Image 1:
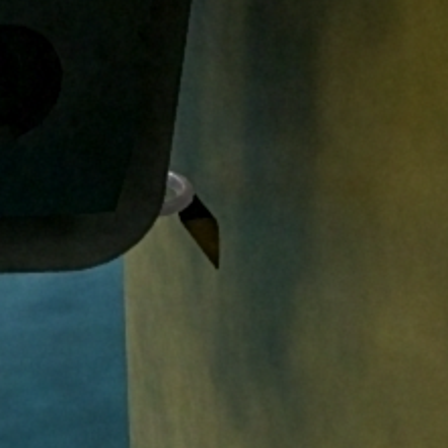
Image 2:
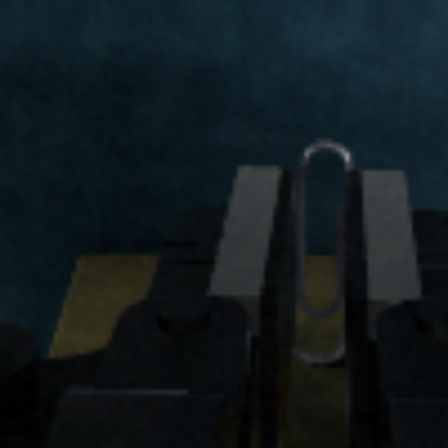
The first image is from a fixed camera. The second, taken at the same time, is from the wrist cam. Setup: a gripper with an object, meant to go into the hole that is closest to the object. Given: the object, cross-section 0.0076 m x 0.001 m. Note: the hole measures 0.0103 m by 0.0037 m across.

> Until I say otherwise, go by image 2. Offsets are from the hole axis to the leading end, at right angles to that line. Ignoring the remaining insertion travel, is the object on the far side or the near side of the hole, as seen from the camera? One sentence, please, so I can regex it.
It is on the near side.
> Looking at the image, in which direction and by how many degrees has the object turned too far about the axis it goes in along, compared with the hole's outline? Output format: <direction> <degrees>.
clockwise 3.8
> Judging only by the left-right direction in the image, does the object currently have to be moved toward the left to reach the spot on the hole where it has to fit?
No
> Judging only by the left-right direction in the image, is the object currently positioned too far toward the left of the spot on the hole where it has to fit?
Yes
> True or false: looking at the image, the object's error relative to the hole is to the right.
False
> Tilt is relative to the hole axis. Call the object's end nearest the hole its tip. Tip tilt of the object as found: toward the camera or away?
As found, the tip is tilted 6.9° away from the camera.
